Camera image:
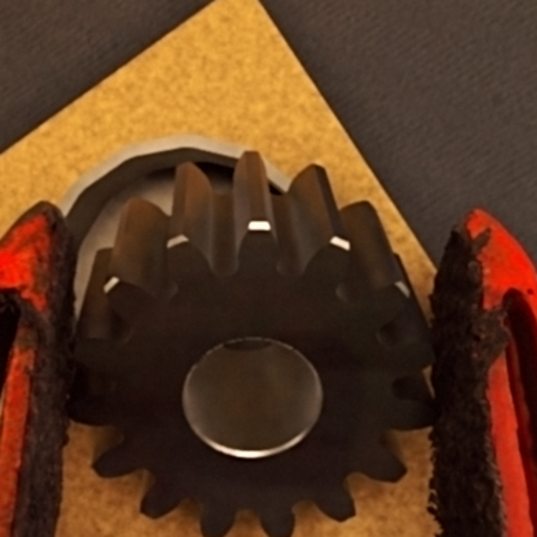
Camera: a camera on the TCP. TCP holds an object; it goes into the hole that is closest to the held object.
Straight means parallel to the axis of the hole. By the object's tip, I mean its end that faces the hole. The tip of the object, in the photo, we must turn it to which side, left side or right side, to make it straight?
right
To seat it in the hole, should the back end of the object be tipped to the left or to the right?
left
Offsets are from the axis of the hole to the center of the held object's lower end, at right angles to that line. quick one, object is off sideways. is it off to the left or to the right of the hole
to the right
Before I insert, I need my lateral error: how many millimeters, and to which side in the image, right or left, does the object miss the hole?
11.7 mm, right
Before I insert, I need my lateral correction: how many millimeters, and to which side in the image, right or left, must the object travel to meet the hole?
11.7 mm, left
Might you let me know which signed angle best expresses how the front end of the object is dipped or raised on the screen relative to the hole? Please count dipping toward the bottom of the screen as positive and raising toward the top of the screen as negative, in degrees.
-27°
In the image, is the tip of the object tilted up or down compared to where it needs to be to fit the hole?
up
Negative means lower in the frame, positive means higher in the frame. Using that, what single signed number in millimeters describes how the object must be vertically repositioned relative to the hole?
+1.6 mm
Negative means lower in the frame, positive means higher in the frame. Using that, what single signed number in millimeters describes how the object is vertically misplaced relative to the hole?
-1.6 mm
